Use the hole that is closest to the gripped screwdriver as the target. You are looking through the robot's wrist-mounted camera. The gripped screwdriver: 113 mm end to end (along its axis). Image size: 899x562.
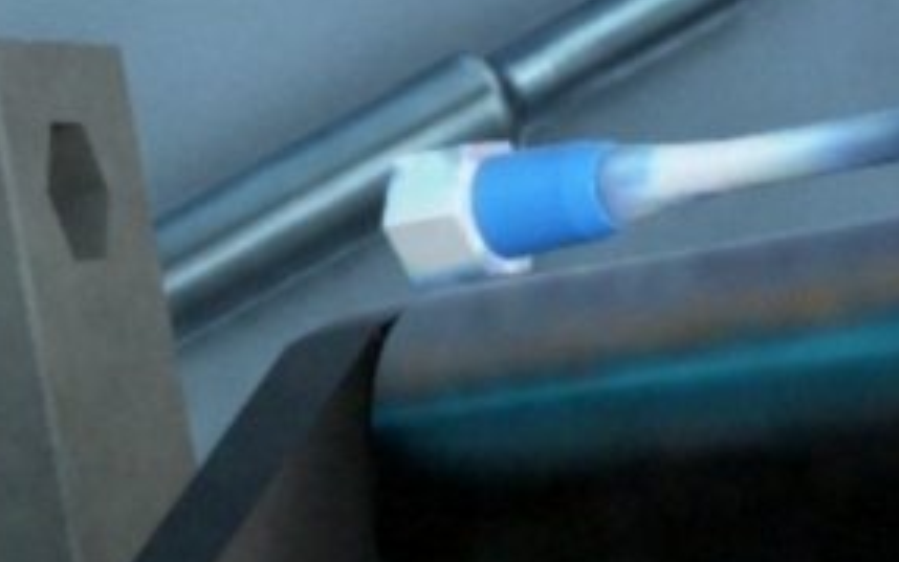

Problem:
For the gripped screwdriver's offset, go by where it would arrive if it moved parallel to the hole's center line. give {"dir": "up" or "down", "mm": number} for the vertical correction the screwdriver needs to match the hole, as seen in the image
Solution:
{"dir": "up", "mm": 6.2}

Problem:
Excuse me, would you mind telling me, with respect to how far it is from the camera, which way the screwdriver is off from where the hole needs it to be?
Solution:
Too far from the camera

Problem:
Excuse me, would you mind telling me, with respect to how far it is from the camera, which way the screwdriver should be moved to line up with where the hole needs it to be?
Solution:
Nearer the camera

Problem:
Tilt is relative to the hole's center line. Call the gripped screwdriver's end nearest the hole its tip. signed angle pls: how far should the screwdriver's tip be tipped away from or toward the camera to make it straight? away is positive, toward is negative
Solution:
-18°
